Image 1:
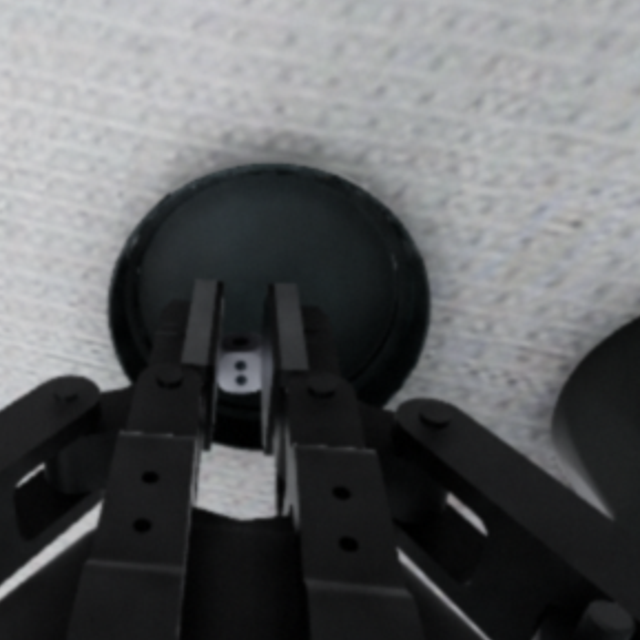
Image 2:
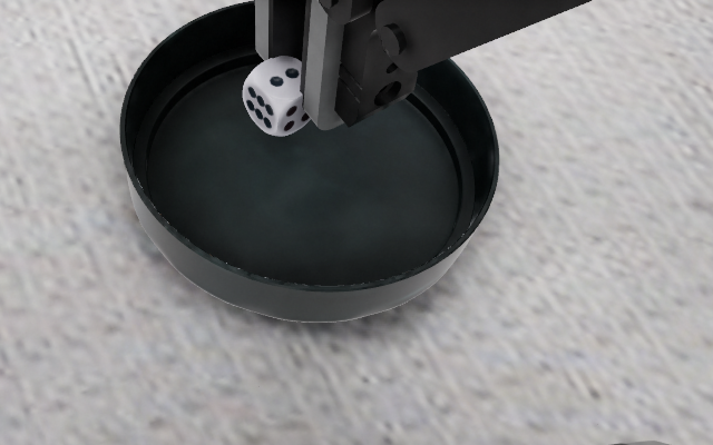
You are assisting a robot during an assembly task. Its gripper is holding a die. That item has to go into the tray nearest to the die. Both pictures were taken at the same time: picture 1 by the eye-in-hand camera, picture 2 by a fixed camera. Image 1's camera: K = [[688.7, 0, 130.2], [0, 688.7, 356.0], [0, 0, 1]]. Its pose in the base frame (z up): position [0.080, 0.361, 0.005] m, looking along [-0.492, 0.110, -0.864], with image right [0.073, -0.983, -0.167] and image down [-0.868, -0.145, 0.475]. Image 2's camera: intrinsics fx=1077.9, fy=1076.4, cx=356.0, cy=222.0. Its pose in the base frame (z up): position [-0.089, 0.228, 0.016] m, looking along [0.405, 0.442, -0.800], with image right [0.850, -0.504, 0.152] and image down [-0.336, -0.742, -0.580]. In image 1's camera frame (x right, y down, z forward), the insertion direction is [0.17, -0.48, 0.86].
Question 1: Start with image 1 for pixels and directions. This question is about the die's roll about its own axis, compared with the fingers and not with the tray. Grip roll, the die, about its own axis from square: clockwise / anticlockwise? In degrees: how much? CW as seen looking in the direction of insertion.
6° anticlockwise
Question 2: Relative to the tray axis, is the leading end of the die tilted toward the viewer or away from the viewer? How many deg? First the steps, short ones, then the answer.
Leading end at [241, 351]
10 mm back along its center line: [241, 370]
If it were straight, that would be at [240, 370]
The difference has a component of 0.1 px away from the viewer
At about 3.55 px/mm, that's 0.1 / 3.55 = 0.0 mm
Its tail end leans asin(0.0 / 10) = 0° that way
So: 0°
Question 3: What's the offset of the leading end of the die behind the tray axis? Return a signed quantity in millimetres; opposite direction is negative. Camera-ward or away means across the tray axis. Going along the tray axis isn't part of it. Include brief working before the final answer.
Image 1: leading end at [241, 351], tray at [262, 323]
Image 2: leading end at [278, 114], tray at [314, 129]
Let g be the gap along the axis, d the offset away from image 1's camera, and s the offset to the right in image 1
s ≈ -4.9 mm
In image 1 it looks 7.1 mm out along the axis: 0.43 g + 0.9 d + 0.03 s = 7.1
In image 2 it looks 1.7 mm out along the axis: 0.66 g - 0.53 d - 0.53 s = 1.7
Solving: g = 3.7 mm, d = 6.3 mm
So: 6.3
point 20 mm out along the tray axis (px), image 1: [261, 361]
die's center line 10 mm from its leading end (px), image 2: [283, 81]
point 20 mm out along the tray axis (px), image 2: [326, 63]
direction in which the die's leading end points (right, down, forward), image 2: [-0.16, 0.57, 0.81]
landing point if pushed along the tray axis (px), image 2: [277, 125]
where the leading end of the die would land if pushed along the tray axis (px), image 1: [242, 344]
